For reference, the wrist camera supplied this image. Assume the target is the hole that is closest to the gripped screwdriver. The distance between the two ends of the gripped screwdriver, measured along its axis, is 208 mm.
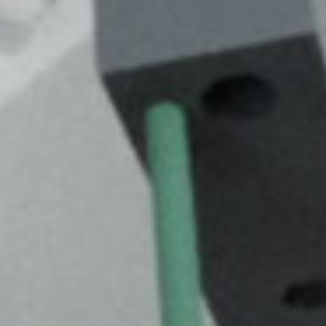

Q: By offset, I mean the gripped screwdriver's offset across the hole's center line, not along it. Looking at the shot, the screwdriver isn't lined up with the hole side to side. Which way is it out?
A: Left
